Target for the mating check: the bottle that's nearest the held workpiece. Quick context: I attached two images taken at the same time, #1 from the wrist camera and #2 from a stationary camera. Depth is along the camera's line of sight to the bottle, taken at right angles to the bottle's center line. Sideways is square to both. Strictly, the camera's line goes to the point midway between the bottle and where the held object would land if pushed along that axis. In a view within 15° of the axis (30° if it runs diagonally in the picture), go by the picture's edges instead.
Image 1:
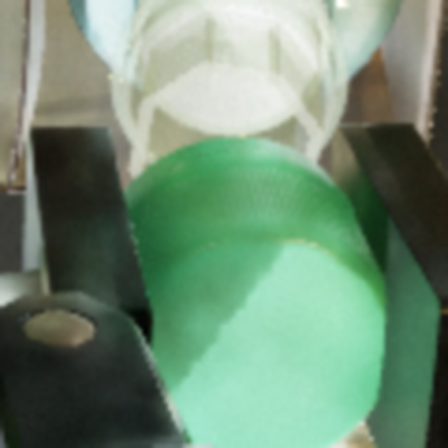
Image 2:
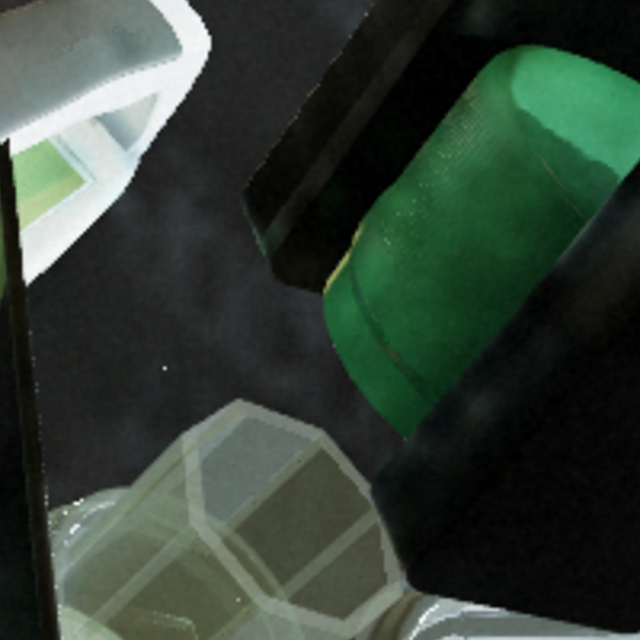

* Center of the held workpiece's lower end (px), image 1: [227, 255]
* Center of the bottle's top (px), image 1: [225, 151]
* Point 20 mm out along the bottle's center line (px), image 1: [221, 239]
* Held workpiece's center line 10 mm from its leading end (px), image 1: [242, 305]
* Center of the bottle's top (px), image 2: [293, 515]
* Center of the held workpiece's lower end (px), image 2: [473, 383]
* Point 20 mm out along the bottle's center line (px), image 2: [468, 356]
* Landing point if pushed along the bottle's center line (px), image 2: [326, 515]
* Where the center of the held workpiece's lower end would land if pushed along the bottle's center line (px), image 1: [231, 180]
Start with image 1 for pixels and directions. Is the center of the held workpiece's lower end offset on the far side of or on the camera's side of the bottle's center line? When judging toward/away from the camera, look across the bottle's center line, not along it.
Far side
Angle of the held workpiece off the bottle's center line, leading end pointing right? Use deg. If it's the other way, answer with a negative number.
-9
